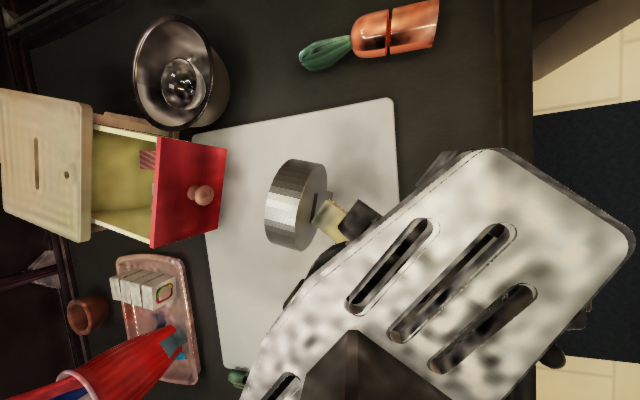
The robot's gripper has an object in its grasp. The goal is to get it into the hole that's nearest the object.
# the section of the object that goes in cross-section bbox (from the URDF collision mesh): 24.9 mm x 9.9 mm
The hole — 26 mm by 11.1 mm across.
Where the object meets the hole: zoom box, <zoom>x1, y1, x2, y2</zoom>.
<zoom>270, 170, 370, 270</zoom>
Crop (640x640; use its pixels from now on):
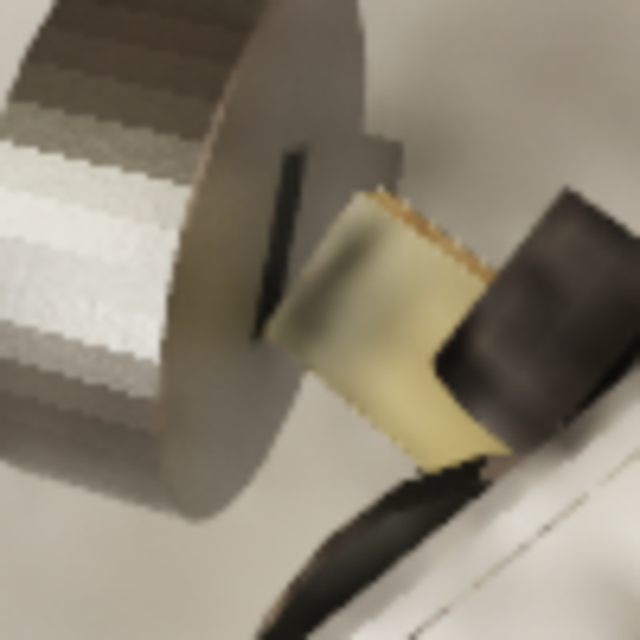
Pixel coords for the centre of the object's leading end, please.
x=322, y=258
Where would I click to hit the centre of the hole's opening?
x=280, y=243
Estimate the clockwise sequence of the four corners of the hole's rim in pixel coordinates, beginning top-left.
x=284, y=154, x=308, y=147, x=276, y=325, x=251, y=343
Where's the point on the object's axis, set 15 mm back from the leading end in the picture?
x=406, y=325
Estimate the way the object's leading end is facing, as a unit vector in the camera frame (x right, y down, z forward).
[-0.76, -0.59, 0.28]
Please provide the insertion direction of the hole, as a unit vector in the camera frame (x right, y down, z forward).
[-0.94, -0.22, 0.25]
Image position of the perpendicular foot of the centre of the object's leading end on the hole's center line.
x=315, y=252
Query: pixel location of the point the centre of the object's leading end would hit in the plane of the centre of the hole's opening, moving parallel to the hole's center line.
x=288, y=249
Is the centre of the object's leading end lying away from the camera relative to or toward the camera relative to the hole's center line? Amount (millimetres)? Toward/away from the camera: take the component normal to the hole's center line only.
Can't tell exactly from this view: somewhere between 1 mm toward and 12 mm away. A closer look or another angle would help.
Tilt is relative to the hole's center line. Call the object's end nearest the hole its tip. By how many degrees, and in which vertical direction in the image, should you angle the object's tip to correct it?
24° down
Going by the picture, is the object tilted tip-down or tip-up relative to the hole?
tip-up
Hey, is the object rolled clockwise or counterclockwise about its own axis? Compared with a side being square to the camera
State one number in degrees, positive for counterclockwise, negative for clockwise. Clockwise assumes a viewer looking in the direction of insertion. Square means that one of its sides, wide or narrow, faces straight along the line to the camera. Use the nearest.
+18
